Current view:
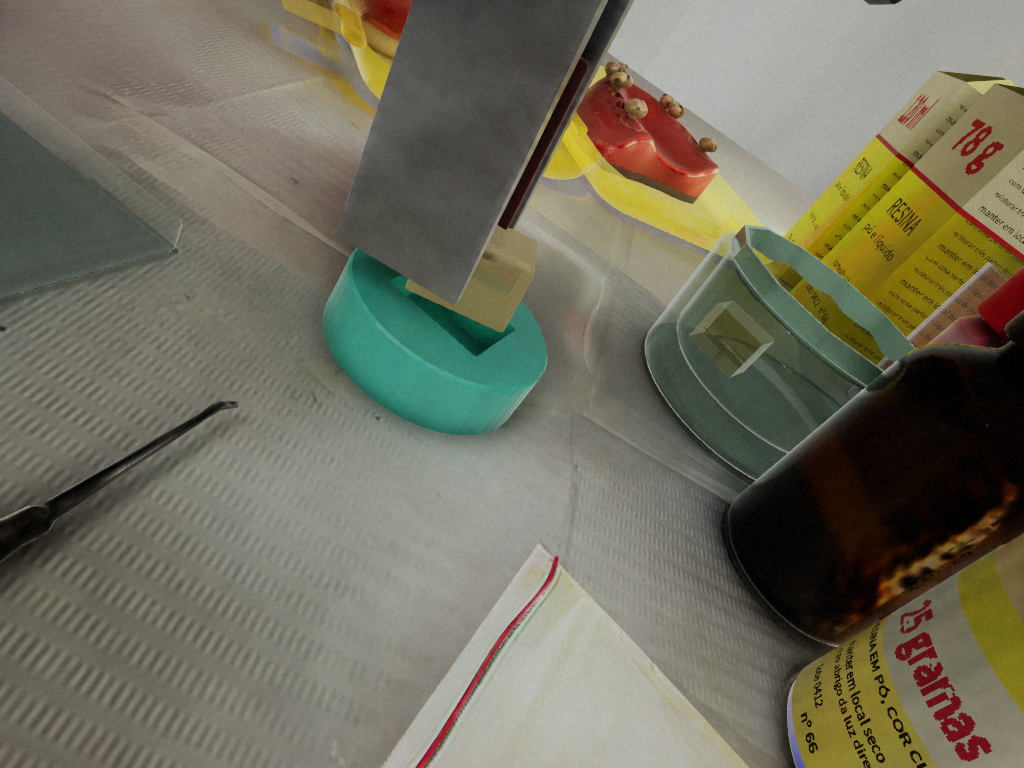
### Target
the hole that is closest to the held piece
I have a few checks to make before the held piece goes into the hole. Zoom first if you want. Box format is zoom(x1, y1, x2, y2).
zoom(360, 190, 590, 420)
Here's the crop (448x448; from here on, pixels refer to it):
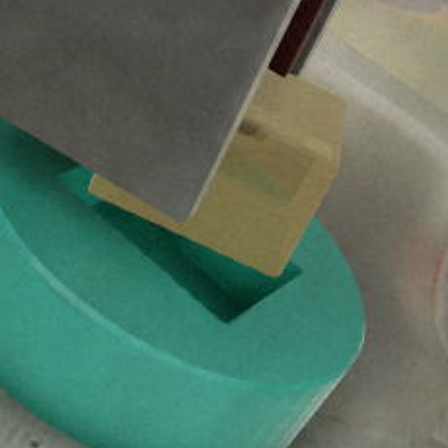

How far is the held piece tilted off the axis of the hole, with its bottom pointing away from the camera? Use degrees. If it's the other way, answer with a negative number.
-1

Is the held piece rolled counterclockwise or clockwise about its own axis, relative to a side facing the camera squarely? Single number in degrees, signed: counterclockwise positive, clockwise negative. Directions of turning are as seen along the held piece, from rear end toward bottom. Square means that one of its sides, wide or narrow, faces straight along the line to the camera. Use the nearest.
4

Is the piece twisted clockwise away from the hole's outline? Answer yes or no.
No

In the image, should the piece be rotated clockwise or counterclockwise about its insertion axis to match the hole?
clockwise

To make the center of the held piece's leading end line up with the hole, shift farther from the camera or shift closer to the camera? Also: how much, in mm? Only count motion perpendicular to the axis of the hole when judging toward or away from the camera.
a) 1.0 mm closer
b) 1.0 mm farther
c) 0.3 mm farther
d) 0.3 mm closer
b

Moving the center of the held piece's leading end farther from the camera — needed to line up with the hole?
Yes

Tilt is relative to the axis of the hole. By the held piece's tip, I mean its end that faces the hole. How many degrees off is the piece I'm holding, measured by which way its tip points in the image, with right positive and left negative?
6°
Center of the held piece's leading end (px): (194, 200)
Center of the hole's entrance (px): (185, 226)
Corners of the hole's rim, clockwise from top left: (55, 175), (150, 138), (303, 271), (225, 324)
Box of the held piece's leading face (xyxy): [85, 125, 290, 281]
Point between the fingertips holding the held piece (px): (128, 104)
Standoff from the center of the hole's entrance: 3.6 mm
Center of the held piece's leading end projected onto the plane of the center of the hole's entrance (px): (177, 226)
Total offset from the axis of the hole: 1.2 mm
